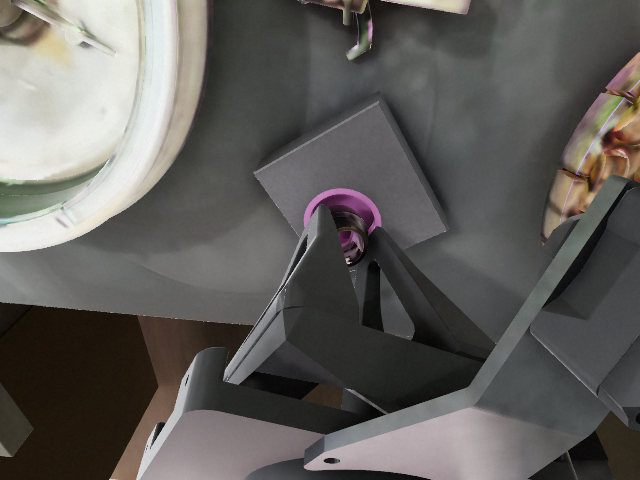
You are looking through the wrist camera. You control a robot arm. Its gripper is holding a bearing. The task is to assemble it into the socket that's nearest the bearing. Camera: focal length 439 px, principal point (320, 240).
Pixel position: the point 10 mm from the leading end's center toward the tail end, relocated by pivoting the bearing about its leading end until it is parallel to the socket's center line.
(334, 243)

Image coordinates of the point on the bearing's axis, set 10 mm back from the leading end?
(341, 239)

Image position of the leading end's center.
(336, 231)

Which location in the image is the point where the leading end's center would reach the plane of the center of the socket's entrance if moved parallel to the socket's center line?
(337, 224)

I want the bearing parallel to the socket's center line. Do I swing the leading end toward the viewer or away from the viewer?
Toward

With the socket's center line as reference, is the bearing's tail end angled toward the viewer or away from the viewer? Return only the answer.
Toward

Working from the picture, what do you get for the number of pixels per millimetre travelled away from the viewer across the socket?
1.9

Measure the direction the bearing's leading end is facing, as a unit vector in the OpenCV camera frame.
[-0.17, -0.37, 0.91]

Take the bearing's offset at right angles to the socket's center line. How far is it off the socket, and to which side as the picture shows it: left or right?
2.0 mm to the left

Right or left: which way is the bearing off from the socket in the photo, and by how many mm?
Left, 2.0 mm

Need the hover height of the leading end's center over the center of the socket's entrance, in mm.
6.2

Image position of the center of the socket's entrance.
(342, 223)

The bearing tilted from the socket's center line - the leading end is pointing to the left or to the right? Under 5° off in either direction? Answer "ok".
Left

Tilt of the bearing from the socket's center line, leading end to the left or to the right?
Left

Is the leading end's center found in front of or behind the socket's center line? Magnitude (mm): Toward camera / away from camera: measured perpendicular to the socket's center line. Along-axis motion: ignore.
0.5 mm behind

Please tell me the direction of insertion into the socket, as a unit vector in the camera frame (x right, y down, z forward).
[0.12, -0.52, 0.84]

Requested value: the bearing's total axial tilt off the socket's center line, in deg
19
